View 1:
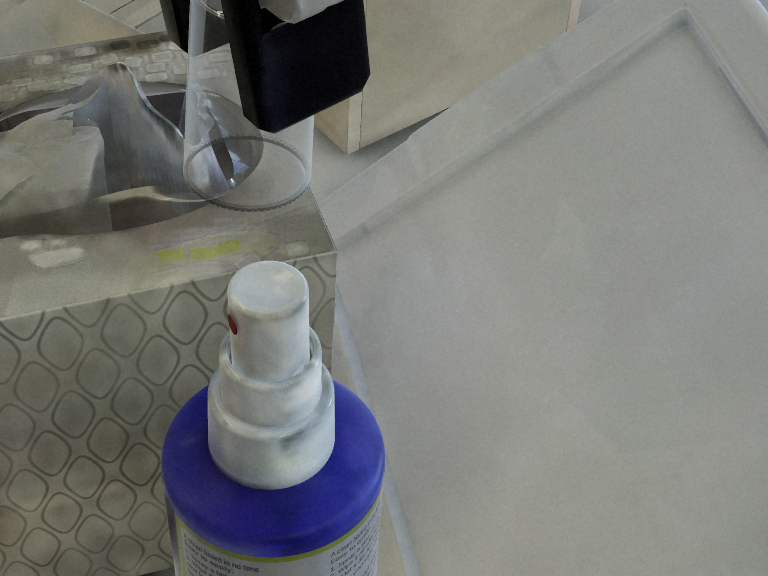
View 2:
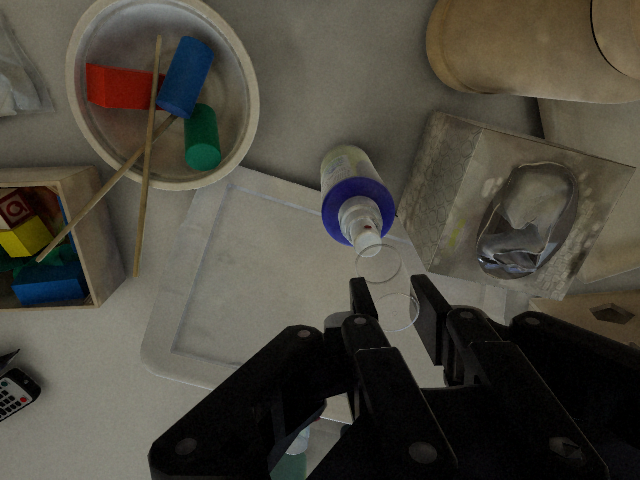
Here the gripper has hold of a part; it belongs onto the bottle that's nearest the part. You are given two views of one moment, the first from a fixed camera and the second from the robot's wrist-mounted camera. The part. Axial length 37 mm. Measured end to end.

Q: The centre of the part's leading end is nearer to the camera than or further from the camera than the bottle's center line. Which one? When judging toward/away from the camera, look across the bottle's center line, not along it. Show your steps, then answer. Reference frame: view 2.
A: View 2: leading end at [378, 264], bottle at [367, 244]
View 1: leading end at [247, 173], bottle at [267, 286]
Let g be the gap along the axis, d the offset away from view 2's camera, and s the offset to the right in view 2
s ≈ 2.2 mm
In view 2 it looks 10.5 mm out along the axis: 0.42 g + 0.91 d - 0.01 s = 10.5
In view 1 it looks 20.7 mm out along the axis: 0.7 g + 0.51 d + 0.5 s = 20.7
Solving: g = 29.5 mm, d = -2.0 mm
Answer: nearer
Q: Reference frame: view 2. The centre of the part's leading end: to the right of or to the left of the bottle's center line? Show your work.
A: Leading end at [378, 264], bottle at [367, 244]
Gap along the axis ≈ 29.6 mm
Pushed straight on, it lands at [370, 240]
Its miss has a component of 4.0 px to the right
Scale that way ≈ 1.81 px/mm
Offset = 4.0 / 1.81 = 2.2 mm
Answer: right
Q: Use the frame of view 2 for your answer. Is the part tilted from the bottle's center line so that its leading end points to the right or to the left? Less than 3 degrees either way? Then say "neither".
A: neither
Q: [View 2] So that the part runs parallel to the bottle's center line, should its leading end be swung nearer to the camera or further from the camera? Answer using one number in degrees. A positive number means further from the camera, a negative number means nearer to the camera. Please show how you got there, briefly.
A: Leading end at [378, 264]
30 mm back along its center line: [391, 302]
If it were straight, that would be at [388, 296]
The difference has a component of 6.6 px further from the camera
At about 2.05 px/mm, that's 6.6 / 2.05 = 3.2 mm
Its back end leans asin(3.2 / 30) = 6° that way, so its leading end points nearer to the camera
Answer: 6
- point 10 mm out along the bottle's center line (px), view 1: [266, 250]
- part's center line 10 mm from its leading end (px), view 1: [249, 127]
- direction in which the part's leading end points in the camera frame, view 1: [-0.10, 0.75, 0.65]
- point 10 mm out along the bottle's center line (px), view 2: [370, 252]
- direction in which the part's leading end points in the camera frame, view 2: [-0.04, -0.48, 0.88]
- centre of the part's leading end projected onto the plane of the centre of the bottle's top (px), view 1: [252, 286]
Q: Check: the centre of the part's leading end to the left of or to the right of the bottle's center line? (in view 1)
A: left
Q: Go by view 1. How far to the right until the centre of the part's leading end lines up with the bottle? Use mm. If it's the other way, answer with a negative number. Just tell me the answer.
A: 3.0
